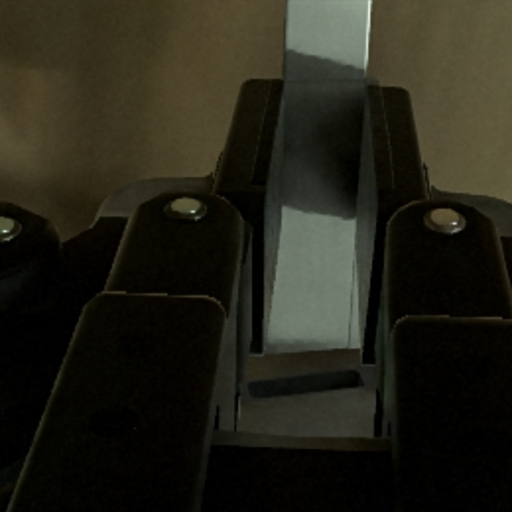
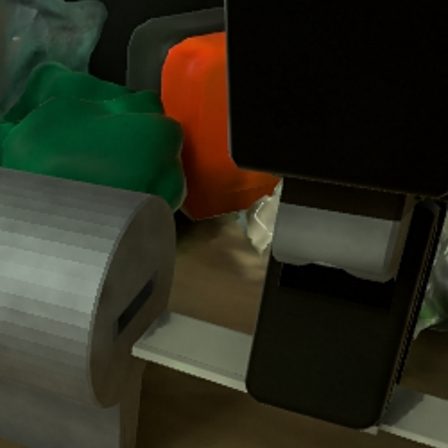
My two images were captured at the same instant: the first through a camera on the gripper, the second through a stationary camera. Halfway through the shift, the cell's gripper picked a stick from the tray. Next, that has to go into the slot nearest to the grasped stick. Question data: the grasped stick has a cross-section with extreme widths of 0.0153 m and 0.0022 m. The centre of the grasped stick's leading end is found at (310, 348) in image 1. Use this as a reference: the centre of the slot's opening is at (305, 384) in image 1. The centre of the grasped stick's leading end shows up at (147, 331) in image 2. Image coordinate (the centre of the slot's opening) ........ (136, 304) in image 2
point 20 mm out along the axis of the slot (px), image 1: (311, 268)
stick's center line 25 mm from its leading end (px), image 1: (318, 198)
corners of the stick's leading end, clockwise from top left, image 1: (259, 347), (357, 340), (360, 348), (261, 355)
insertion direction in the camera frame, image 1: [-0.05, 0.95, 0.32]
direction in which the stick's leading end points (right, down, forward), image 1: [-0.06, 0.96, 0.27]
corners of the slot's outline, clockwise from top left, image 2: (154, 273), (153, 291), (117, 337), (117, 319)
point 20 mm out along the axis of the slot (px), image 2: (240, 330)
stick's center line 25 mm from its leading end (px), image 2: (278, 372)
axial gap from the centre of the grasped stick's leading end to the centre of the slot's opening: 3 mm
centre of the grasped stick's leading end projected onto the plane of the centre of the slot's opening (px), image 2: (132, 327)
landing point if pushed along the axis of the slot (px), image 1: (309, 365)

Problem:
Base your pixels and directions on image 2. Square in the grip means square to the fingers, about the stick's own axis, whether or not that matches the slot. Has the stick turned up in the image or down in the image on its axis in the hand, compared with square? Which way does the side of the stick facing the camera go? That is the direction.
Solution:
down

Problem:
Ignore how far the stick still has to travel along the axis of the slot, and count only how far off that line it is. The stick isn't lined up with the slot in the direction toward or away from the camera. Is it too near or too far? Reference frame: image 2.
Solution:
Too far

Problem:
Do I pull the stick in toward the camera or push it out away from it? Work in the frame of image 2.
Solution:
Pull it in toward the camera, 1 mm.

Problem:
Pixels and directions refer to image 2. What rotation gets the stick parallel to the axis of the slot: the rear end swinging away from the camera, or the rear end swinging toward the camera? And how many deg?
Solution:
toward, 1°

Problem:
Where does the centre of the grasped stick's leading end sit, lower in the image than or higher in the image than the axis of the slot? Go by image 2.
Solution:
lower

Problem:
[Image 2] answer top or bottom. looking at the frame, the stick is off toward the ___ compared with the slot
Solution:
bottom

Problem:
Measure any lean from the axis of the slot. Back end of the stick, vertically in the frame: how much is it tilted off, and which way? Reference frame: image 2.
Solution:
3°, down

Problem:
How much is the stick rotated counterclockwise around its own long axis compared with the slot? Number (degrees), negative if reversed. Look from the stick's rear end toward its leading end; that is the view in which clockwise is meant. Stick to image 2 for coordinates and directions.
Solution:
-2

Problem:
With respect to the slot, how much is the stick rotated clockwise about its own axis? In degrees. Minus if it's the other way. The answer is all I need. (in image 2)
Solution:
2
